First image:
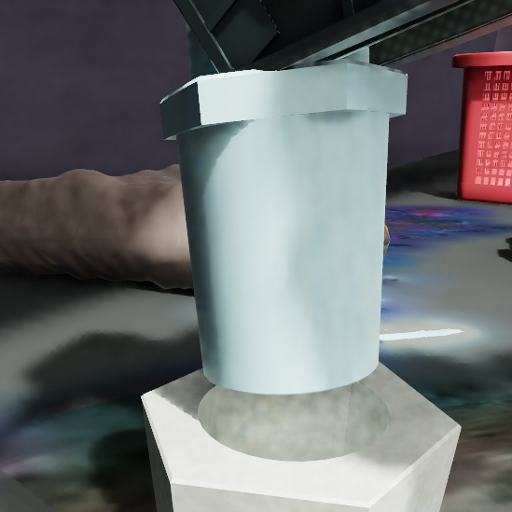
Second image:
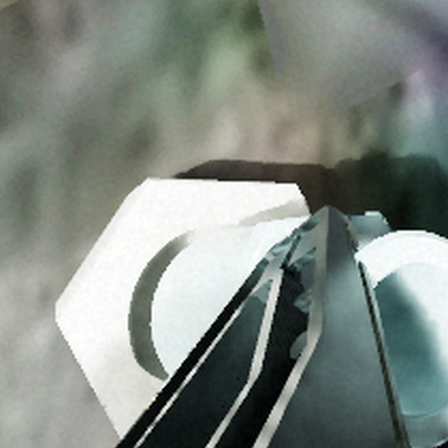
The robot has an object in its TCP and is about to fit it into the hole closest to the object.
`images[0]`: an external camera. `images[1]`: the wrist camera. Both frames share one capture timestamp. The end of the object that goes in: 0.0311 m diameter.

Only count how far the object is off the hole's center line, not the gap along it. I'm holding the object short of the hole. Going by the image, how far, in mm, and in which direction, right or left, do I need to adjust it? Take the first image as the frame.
0.8 mm, right
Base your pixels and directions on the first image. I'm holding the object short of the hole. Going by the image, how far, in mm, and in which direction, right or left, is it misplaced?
0.8 mm, left
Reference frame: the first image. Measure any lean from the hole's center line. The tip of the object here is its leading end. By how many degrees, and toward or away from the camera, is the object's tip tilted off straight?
7 degrees, toward the camera.
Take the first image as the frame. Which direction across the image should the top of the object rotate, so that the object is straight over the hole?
Right
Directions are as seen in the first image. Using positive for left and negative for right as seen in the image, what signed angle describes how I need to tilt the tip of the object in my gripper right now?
4°
